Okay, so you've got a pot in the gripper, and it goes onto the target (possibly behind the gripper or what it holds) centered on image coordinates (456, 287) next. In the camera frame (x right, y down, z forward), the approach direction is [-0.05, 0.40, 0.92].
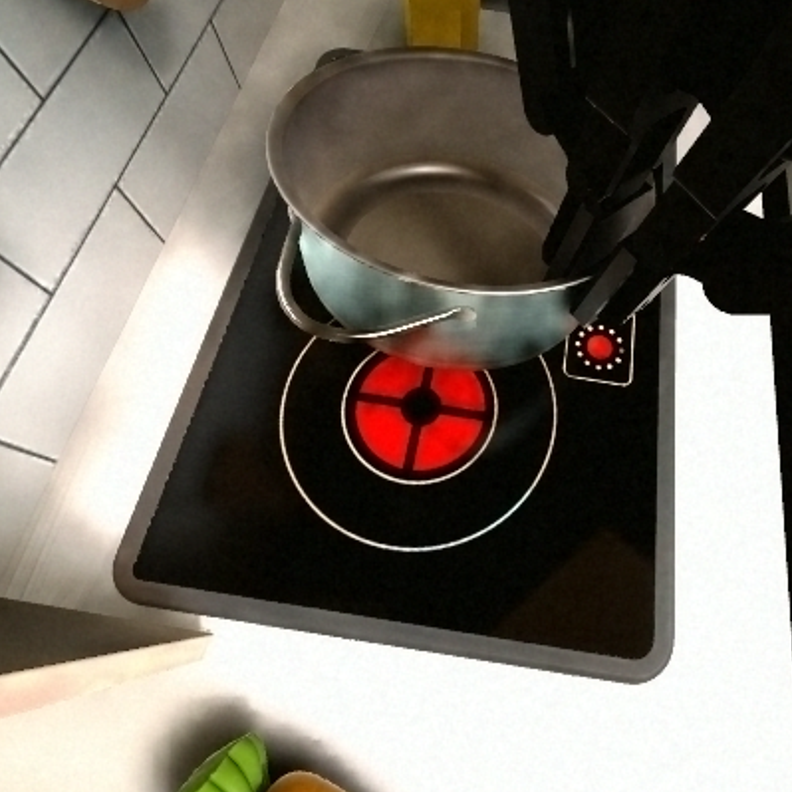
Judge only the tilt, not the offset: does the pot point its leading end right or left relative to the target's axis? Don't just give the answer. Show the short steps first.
Leading end at [453, 263]
50 mm back along its center line: [470, 154]
If it were straight, that would be at [451, 173]
The difference has a component of 19.8 px right
At about 3.17 px/mm, that's 19.8 / 3.17 = 6.2 mm
Its top leans asin(6.2 / 50) = 7° that way, so its leading end points left
Answer: Left
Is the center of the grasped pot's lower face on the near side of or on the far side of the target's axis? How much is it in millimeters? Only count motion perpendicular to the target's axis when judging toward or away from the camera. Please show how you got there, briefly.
Leading end at [453, 263], target at [456, 287]
Gap along the axis ≈ 21.3 mm
Pushed straight on, it lands at [454, 291]
Its miss has a component of 3.7 px to the near side
Scale that way ≈ 1.98 px/mm
Offset = 3.7 / 1.98 = 1.9 mm
Answer: 1.9 mm to the near side
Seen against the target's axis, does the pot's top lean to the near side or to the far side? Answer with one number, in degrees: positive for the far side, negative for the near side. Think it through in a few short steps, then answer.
If it were straight, the pot would be seen about 34° from end-on
It's seen about 44° from end-on
Its top leans 44 - 34 = 10° to the far side, so its leading end points to the near side
Answer: +10
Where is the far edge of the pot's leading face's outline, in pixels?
[449, 183]
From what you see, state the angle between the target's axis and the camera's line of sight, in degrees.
31
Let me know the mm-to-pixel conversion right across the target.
2.3
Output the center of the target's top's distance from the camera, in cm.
23.3 cm
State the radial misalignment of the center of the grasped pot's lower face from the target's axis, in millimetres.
2.1
